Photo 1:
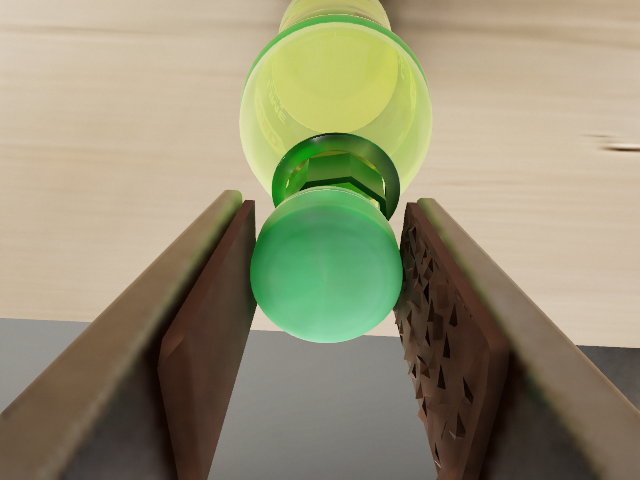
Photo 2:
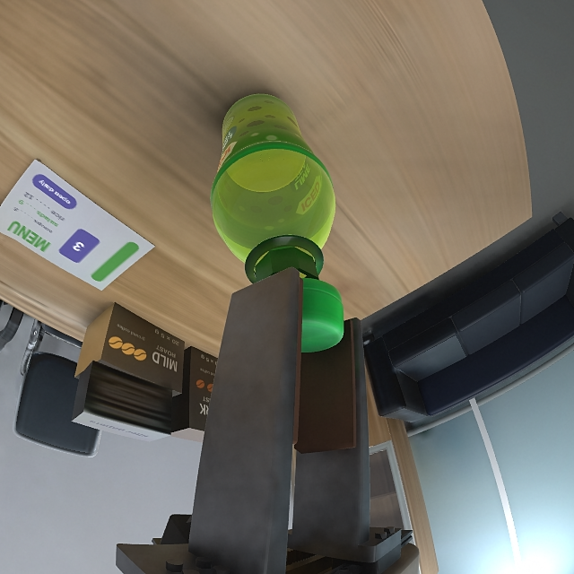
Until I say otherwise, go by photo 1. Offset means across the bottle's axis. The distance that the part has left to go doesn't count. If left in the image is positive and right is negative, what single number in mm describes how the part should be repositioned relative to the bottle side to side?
-2.0 mm
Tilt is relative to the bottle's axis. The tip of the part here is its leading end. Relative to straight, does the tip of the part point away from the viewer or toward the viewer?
away
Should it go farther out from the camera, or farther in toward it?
Farther in toward the camera, 3.3 mm.
